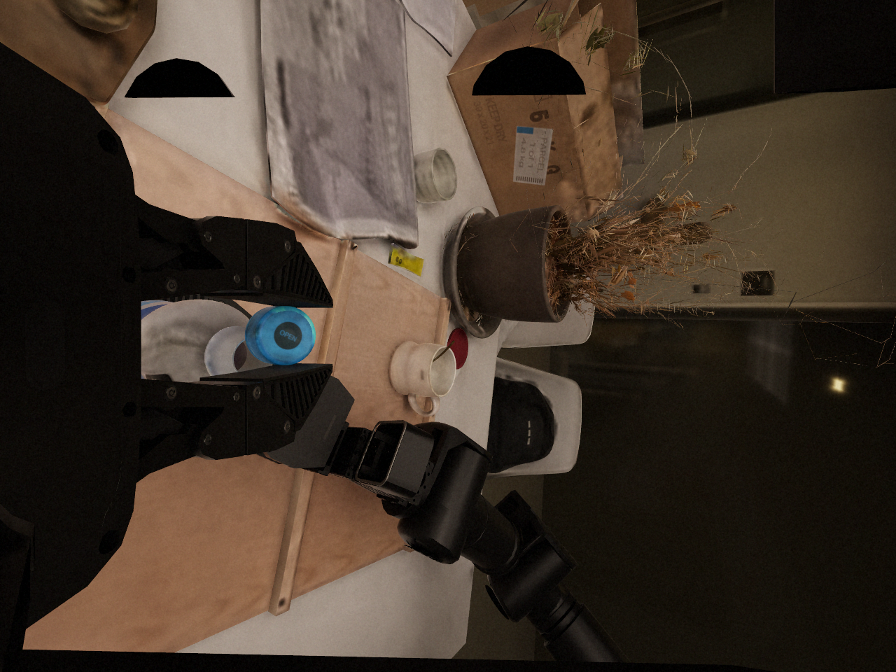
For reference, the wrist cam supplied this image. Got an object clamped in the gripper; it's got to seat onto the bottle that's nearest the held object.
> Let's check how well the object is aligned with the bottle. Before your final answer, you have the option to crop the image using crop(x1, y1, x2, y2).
crop(200, 280, 340, 420)
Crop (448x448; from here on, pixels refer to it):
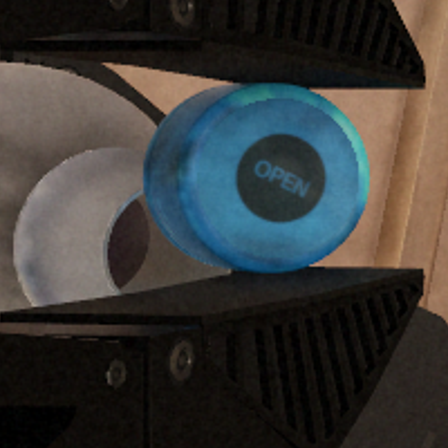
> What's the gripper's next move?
Tilt the object's rear end 15.6° farther from the camera, pivoting on its leading end. Shift the object 13.3 mm down in the image and 3.5 mm closer to the camera. Then guide it straight on.
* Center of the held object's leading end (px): (241, 176)
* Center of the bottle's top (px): (170, 249)
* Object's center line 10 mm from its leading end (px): (264, 177)
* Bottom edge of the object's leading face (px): (230, 268)
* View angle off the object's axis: 19.8°
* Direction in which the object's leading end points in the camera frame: [-0.69, -0.02, 0.72]
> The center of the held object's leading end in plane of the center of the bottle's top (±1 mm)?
No
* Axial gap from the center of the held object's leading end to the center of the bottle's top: 11.6 mm
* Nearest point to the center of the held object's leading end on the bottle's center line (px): (213, 254)
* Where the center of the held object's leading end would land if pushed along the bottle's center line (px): (199, 173)
